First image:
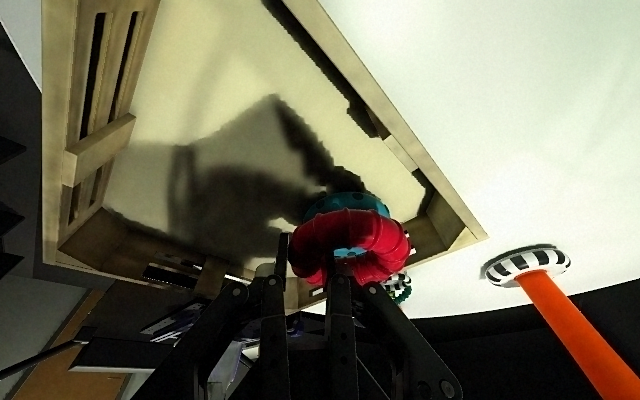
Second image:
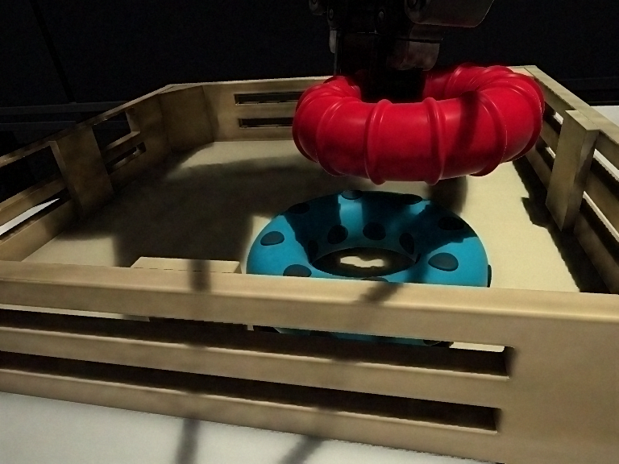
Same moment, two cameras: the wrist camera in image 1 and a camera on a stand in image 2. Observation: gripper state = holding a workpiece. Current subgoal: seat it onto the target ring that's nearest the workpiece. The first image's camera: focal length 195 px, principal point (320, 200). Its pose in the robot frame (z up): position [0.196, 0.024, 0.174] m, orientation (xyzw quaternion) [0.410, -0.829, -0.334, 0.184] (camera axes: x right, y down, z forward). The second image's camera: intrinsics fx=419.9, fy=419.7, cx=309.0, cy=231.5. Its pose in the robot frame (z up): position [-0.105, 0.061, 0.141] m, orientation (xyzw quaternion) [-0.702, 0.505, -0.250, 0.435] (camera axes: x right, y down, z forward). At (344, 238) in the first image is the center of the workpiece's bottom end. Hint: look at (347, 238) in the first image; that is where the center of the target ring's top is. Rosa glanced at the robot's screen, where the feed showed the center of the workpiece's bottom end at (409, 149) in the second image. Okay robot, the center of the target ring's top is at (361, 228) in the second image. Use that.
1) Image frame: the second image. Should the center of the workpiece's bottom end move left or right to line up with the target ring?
Left
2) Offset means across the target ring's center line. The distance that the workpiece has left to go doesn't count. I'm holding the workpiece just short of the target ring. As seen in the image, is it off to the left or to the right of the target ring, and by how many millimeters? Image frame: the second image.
To the right, 19 mm
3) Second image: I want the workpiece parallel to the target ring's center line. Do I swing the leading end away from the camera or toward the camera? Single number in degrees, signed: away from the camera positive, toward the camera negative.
0
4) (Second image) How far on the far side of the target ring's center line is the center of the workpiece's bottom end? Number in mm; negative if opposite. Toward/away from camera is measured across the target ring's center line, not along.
28
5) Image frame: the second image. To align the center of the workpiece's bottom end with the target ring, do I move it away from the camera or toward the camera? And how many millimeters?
28 mm toward
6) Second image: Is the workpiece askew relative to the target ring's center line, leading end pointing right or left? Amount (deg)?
1° right
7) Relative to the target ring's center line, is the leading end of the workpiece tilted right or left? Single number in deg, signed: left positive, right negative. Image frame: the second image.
-1
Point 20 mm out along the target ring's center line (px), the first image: (350, 255)
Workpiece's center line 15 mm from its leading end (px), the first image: (346, 254)
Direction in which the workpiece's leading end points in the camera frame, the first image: [-0.02, -0.71, 0.70]
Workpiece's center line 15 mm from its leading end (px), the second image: (410, 113)
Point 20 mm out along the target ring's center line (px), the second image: (360, 182)
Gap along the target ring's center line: 22 mm
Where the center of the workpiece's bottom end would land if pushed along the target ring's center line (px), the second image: (408, 197)
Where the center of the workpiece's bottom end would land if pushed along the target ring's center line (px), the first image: (341, 218)
